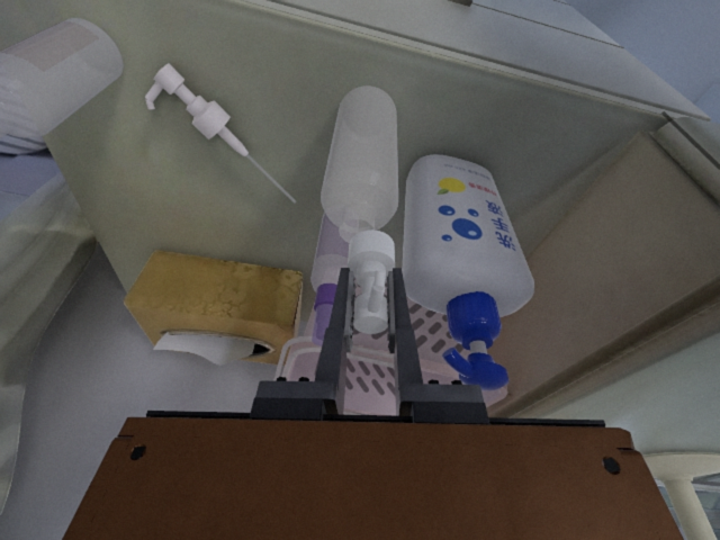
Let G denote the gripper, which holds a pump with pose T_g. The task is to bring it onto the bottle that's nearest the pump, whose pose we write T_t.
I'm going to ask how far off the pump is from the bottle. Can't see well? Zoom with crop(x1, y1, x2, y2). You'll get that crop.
crop(280, 170, 510, 400)
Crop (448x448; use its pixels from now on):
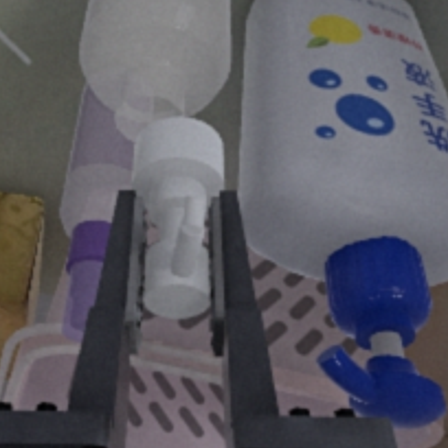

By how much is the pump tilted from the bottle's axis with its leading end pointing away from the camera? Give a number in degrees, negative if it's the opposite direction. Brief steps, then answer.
If it were straight, the pump would be seen about 46° from end-on
It's seen about 44° from end-on
Its rear end leans 46 - 44 = 2° towards the camera, so its leading end points away from the camera
Answer: 2

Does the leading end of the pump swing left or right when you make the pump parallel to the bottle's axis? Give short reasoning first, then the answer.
Leading end at (178, 147)
50 mm back along its center line: (178, 296)
If it were straight, that would be at (170, 300)
The difference has a component of 7.5 px right
At about 4.27 px/mm, that's 7.5 / 4.27 = 1.8 mm
Its rear end leans asin(1.8 / 50) = 2° that way, so its leading end points left
Answer: right

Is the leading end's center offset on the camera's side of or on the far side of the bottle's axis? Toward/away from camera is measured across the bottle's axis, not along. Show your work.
Leading end at (178, 147), bottle at (152, 88)
Gap along the axis ≈ 14.6 mm
Pushed straight on, it lands at (180, 112)
Its miss has a component of 21.7 px away from the camera
Scale that way ≈ 2.55 px/mm
Offset = 21.7 / 2.55 = 8.5 mm
Answer: far side
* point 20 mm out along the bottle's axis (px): (147, 138)
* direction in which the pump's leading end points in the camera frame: [0.02, -0.74, 0.67]
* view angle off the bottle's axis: 41°
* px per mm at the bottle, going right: 3.5
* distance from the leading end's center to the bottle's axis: 12.2 mm
